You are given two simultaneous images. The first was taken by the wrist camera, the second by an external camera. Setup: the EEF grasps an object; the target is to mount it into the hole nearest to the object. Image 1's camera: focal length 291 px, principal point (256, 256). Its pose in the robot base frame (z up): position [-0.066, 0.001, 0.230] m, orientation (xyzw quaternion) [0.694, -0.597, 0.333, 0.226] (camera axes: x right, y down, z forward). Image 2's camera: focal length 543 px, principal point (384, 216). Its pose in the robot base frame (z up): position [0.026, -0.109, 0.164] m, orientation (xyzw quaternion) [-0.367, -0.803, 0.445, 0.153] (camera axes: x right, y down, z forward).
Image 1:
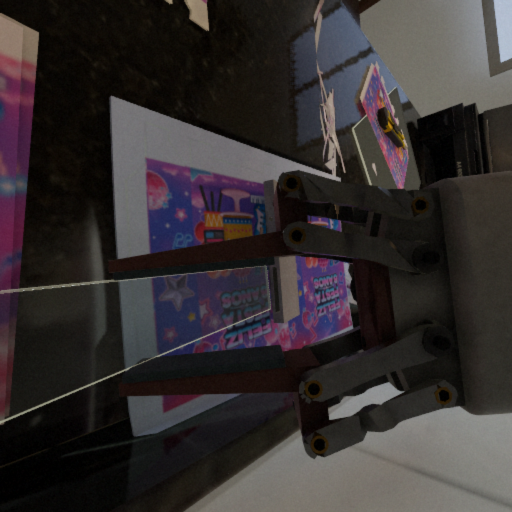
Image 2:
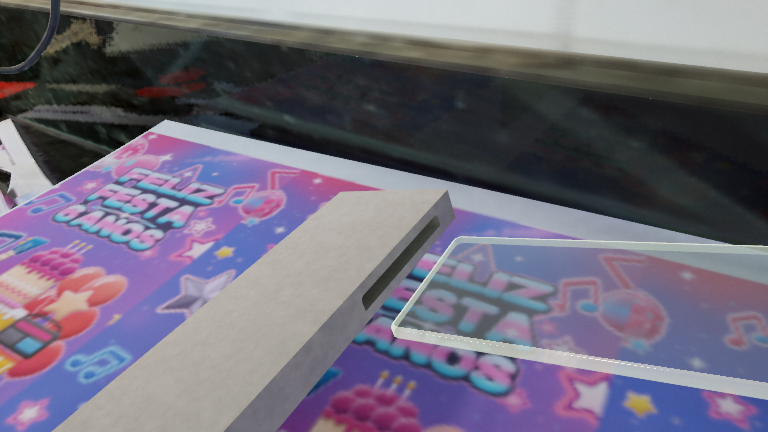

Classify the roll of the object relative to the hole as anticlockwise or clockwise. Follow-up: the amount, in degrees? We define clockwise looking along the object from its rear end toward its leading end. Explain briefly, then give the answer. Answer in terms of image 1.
Across its leading end, its midline runs from (265, 265) to (270, 309)
Matched to the hole, that would run from (266, 264) to (269, 309)
So it's rolled about 2° anticlockwise
=> 2° anticlockwise
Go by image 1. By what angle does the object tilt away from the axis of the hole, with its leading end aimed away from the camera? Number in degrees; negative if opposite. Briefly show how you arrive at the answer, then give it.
Leading end at (267, 286)
50 mm back along its center line: (234, 295)
If it were straight, that would be at (234, 294)
The difference has a component of 0.9 px further from the camera
At about 1.35 px/mm, that's 0.9 / 1.35 = 0.7 mm
Its rear end leans asin(0.7 / 50) = 1° that way, so its leading end points nearer to the camera
=> -1
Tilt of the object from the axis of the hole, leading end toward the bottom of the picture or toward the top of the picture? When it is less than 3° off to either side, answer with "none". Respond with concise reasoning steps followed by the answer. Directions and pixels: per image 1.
Leading end at (267, 286)
50 mm back along its center line: (234, 295)
If it were straight, that would be at (234, 294)
The difference has a component of 0.9 px toward the bottom of the picture
At about 1.59 px/mm, that's 0.9 / 1.59 = 0.6 mm
Its rear end leans asin(0.6 / 50) = 1° that way, so its leading end points toward the top of the picture
=> none
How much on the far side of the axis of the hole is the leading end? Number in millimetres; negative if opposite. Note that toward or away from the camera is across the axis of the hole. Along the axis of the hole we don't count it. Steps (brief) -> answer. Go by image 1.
Image 1: leading end at (267, 286), hole at (276, 289)
Image 2: leading end at (425, 281), hole at (404, 258)
Let g be the gap along the axis, d the offset away from image 1's camera, and s the offset downward in image 1
s ≈ -3.6 mm
In image 1 it looks 5.7 mm out along the axis: 0.41 g + 0.91 d + 0.02 s = 5.7
In image 2 it looks 5.2 mm out along the axis: 0.82 g + 0.41 d + 0.39 s = 5.2
Solving: g = 6.3 mm, d = 3.5 mm
=> +3.5
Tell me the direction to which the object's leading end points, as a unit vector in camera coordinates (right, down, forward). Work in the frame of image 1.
[0.46, -0.02, 0.89]
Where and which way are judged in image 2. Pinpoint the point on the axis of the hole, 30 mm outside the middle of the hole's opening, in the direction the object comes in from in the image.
(524, 265)
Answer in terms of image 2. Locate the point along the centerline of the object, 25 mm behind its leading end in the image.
(530, 290)
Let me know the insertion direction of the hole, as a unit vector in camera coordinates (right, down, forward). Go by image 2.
[-0.80, 0.00, 0.60]
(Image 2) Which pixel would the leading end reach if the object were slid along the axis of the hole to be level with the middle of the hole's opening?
(403, 279)
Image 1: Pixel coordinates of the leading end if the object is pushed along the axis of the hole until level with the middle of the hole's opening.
(271, 286)
